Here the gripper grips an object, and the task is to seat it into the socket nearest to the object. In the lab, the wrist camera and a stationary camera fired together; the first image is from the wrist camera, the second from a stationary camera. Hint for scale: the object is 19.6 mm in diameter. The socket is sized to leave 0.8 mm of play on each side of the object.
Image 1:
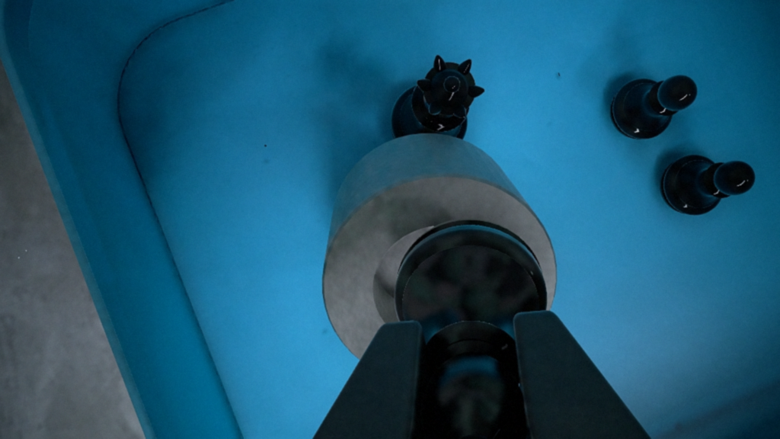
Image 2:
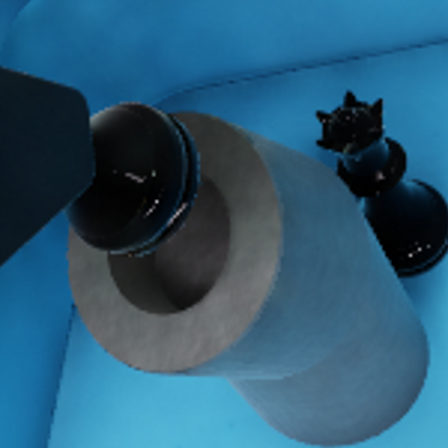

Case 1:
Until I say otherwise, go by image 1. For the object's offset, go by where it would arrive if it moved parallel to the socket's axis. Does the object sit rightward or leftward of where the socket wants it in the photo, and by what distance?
Rightward, 4 mm
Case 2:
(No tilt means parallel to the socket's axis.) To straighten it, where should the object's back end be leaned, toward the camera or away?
It should be leaned away from the camera.
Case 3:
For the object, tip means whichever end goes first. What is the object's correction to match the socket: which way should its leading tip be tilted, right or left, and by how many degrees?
Left, 7 degrees
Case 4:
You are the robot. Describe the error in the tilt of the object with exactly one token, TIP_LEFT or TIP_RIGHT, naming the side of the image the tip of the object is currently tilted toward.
TIP_RIGHT
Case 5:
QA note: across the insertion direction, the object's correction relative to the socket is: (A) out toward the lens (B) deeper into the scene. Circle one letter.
B
